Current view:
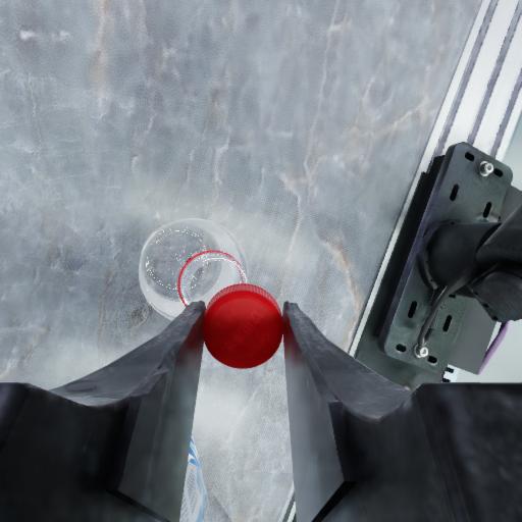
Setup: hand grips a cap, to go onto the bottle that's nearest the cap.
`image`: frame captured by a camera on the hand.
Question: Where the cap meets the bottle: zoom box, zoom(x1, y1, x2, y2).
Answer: zoom(130, 220, 320, 410)
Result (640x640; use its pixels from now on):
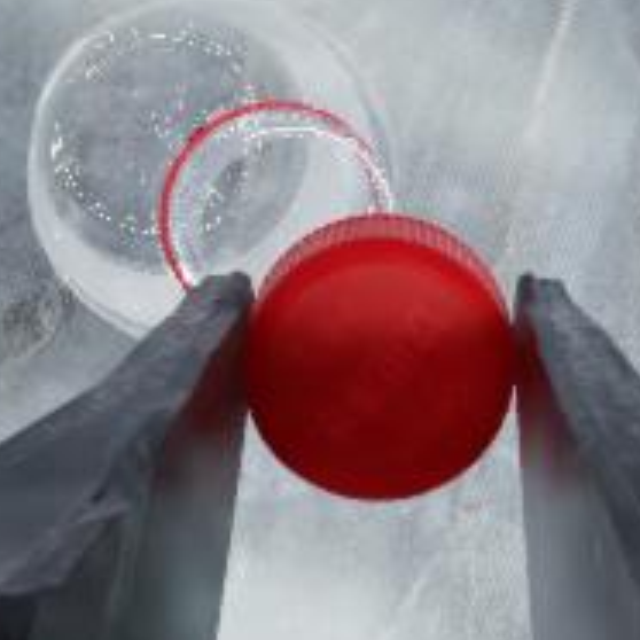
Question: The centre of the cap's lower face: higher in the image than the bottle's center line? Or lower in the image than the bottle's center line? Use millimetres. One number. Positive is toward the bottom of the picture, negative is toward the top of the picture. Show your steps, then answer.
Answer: Leading end at (379, 343), bottle at (293, 229)
Gap along the axis ≈ 11.2 mm
Pushed straight on, it lands at (357, 322)
Its miss has a component of 96.5 px toward the bottom of the picture
Scale that way ≈ 8.63 px/mm
Offset = 96.5 / 8.63 = 11.2 mm
Final answer: 11.2
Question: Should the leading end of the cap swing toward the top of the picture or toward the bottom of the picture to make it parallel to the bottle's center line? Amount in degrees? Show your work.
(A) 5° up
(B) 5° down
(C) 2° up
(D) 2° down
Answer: Leading end at (379, 343)
10 mm back along its center line: (379, 372)
If it were straight, that would be at (403, 364)
The difference has a component of 7.6 px toward the bottom of the picture
At about 9.78 px/mm, that's 7.6 / 9.78 = 0.8 mm
Its tail end leans asin(0.8 / 10) = 5° that way, so its leading end points toward the top of the picture
Final answer: B
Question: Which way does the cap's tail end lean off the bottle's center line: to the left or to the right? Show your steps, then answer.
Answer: Leading end at (379, 343)
10 mm back along its center line: (379, 372)
If it were straight, that would be at (403, 364)
The difference has a component of 23.3 px to the left
At about 9.65 px/mm, that's 23.3 / 9.65 = 2.4 mm
Its tail end leans asin(2.4 / 10) = 14° that way, so its leading end points to the right
Final answer: Left
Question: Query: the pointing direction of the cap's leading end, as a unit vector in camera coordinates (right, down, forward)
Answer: [-0.04, -0.15, 0.99]
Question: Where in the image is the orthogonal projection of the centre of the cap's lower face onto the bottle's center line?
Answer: (312, 243)
